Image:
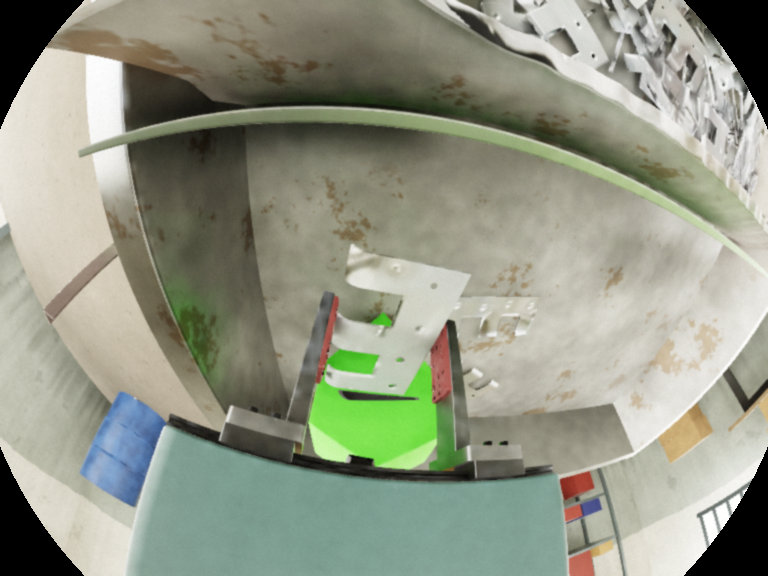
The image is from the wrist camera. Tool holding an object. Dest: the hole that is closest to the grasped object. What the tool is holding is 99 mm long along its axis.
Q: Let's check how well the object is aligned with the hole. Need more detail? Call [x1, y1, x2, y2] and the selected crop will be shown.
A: [200, 150, 500, 450]
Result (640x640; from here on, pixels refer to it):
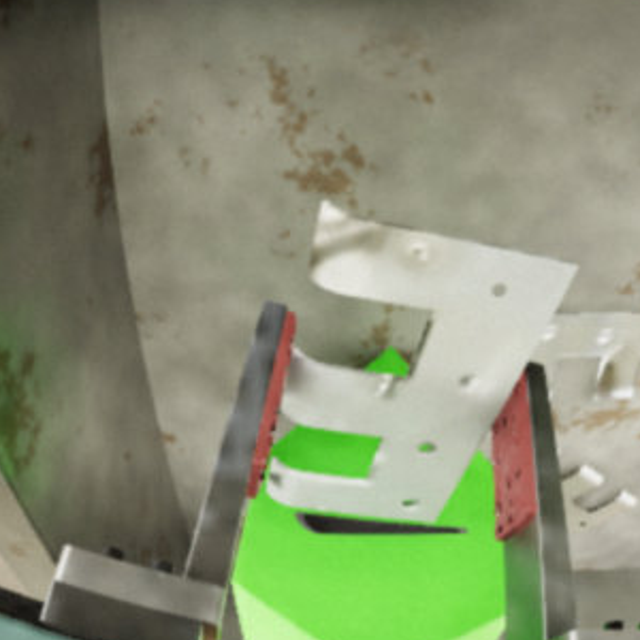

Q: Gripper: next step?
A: Swing the object's back end 8° to the left, pivoting on its leading end. Shift the object 10.4 mm to the right and 10.6 mm away from the viewer. Then slide it straight in.

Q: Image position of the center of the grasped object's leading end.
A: (350, 511)

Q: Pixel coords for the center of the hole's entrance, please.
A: (381, 530)

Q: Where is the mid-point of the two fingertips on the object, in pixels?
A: (400, 359)

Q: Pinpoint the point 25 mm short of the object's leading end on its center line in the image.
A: (369, 465)

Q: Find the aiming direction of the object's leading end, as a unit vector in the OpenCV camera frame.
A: [-0.25, 0.76, 0.60]

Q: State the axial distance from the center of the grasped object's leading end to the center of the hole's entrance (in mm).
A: 25.0 mm

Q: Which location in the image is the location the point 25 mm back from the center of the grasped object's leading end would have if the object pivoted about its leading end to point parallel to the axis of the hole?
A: (357, 460)

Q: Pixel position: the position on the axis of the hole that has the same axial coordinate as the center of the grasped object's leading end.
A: (389, 489)

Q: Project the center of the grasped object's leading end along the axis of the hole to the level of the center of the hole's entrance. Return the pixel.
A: (345, 552)

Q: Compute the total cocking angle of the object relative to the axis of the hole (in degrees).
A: 8°
